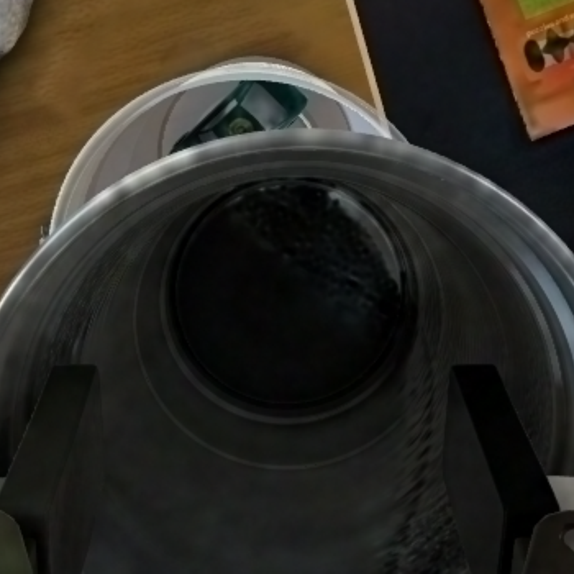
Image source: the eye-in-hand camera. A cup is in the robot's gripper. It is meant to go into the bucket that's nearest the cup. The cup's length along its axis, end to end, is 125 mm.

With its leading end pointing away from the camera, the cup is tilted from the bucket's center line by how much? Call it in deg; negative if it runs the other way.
+10.0

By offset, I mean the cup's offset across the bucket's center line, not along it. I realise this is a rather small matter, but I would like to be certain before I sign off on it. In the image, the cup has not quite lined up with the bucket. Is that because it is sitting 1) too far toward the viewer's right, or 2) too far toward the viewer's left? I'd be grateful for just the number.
1

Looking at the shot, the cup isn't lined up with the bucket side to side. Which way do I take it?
Left

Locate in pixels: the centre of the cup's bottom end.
(287, 290)

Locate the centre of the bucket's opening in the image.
(247, 267)

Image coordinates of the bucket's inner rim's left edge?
(56, 260)

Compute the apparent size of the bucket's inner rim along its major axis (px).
380 px

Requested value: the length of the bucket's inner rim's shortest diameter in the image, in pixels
354 px

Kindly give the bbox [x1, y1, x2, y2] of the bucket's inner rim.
[58, 80, 437, 436]

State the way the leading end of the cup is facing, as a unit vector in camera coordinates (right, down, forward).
[-0.02, -0.09, 1.00]

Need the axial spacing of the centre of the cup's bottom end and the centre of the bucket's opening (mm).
18.3 mm

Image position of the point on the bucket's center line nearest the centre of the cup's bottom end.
(245, 290)

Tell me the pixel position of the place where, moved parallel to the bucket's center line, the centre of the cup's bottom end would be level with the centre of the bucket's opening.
(286, 267)
